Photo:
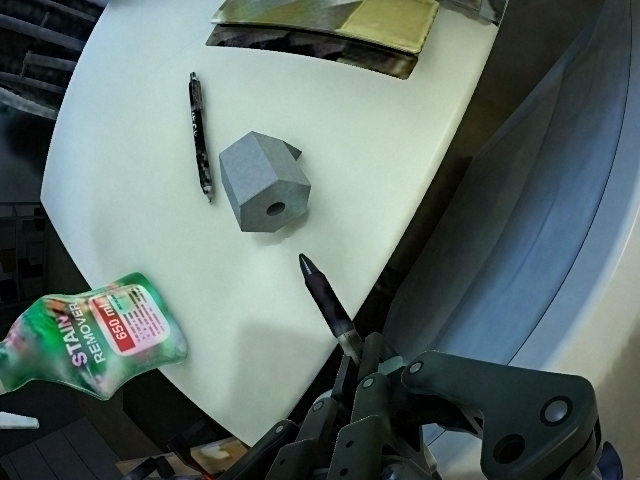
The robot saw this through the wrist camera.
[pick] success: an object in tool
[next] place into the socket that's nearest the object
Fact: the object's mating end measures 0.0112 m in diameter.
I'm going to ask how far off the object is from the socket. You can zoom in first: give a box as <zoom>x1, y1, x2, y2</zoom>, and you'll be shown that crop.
<zoom>230, 170, 380, 320</zoom>
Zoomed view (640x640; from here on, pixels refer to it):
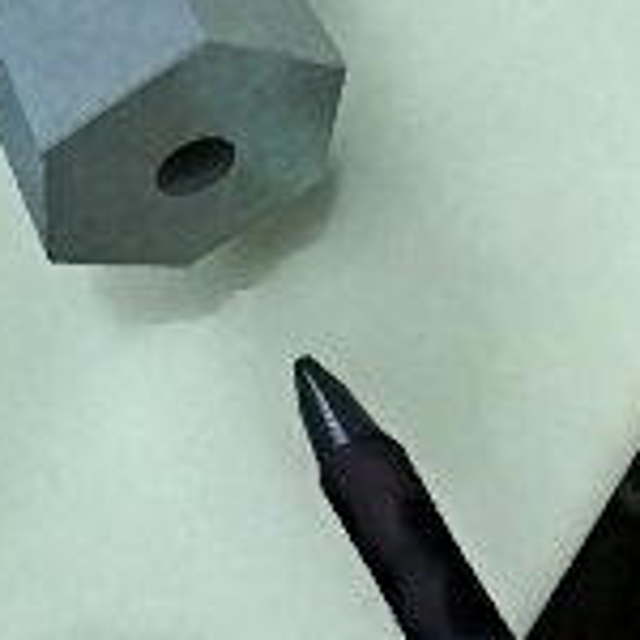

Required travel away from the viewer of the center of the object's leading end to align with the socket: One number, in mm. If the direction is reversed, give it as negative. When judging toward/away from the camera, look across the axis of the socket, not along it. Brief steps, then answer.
Leading end at (301,361), socket at (195,167)
Gap along the axis ≈ 31.8 mm
Pushed straight in, it lands at (203,173)
Its miss has a component of 8.9 px away from the viewer
Scale that way ≈ 4.05 px/mm
Offset = 8.9 / 4.05 = 2.2 mm
Final answer: -2.2

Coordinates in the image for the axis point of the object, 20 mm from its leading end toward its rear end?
(375,493)

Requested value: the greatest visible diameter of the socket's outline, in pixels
87

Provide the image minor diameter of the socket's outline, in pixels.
48

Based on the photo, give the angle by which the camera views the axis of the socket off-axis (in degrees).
56

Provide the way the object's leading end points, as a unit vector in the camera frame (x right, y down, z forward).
[-0.46, -0.76, 0.45]

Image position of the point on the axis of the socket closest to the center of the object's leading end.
(295,356)
